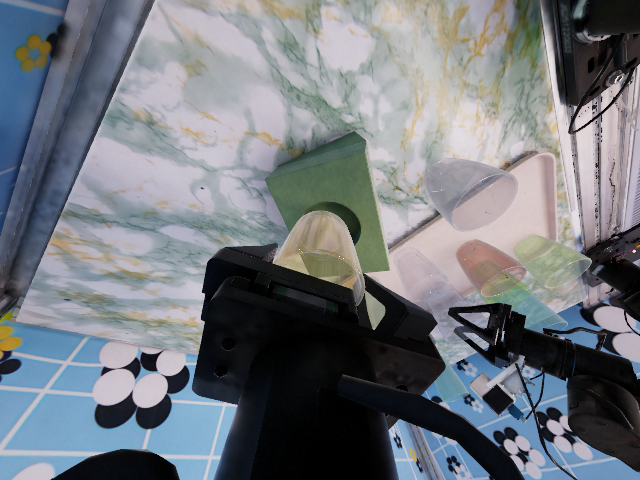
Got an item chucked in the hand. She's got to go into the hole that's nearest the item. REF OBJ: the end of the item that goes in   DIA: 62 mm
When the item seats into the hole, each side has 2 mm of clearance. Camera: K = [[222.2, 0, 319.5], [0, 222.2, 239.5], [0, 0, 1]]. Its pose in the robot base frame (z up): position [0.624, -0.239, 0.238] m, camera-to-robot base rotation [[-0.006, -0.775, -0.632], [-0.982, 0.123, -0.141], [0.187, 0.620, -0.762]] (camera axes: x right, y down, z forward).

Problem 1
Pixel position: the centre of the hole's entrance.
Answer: [329, 229]
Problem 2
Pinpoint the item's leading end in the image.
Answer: [321, 233]
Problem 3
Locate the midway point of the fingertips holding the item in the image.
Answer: [318, 264]
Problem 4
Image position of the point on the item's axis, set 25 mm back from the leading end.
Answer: [319, 247]
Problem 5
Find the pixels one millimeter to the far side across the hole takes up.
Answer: 0.8
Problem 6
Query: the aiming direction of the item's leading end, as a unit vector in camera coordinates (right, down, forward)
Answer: [0.06, -0.56, 0.82]
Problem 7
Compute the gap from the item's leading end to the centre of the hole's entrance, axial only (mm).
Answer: 9.7 mm
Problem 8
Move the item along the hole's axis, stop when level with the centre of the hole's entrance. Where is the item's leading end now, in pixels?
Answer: [322, 228]
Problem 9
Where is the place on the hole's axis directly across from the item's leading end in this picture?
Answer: [328, 234]
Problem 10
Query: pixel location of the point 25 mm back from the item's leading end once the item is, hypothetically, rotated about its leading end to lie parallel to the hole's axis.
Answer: [316, 248]
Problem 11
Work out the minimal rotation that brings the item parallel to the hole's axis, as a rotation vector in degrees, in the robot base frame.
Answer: [-8, -2, 1]
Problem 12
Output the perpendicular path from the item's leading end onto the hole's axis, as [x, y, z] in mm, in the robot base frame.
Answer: [-0.5, -7.0, 2.8]
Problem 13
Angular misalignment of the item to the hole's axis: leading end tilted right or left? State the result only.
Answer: Left
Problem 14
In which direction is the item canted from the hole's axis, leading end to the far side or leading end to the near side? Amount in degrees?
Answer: Far side, 3.8°
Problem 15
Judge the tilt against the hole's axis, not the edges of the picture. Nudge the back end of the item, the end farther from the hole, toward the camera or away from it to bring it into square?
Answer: Away from it
